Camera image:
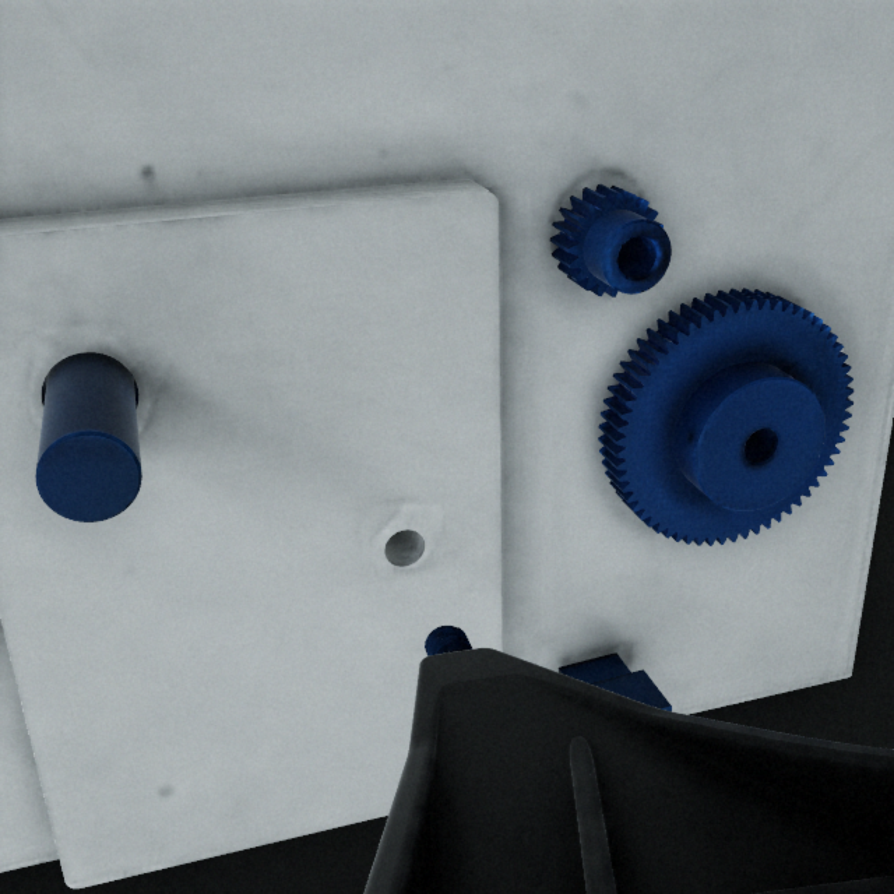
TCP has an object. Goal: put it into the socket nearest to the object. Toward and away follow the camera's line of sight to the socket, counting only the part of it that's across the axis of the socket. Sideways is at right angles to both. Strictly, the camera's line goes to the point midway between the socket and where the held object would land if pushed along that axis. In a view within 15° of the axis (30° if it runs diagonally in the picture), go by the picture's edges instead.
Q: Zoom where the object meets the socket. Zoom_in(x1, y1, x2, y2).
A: zoom_in(260, 510, 520, 770)
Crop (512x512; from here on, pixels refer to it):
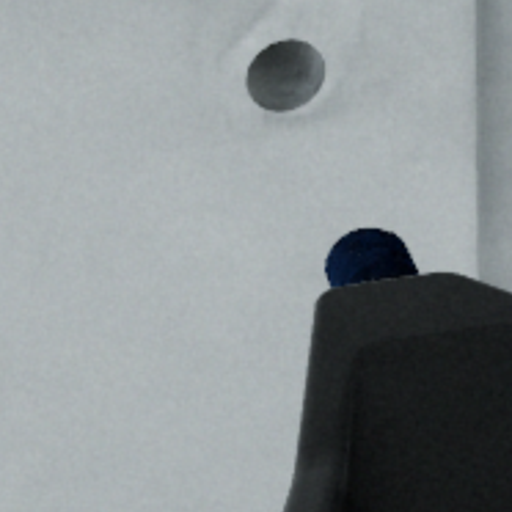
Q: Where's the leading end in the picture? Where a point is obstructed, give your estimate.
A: (367, 263)
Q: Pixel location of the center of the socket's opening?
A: (286, 76)
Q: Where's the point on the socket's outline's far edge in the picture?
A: (301, 106)
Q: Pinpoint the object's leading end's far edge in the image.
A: (385, 297)
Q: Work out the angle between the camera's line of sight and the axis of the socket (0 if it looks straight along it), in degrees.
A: 33
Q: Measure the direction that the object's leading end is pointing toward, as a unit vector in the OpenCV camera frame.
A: [-0.20, -0.29, 0.94]
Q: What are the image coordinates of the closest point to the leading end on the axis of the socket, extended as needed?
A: (389, 272)
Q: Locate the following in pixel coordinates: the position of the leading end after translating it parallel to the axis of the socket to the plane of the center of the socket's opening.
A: (267, 67)
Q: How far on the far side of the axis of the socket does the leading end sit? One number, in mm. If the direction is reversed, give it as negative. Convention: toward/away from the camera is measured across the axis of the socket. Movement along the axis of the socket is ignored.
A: -2.1
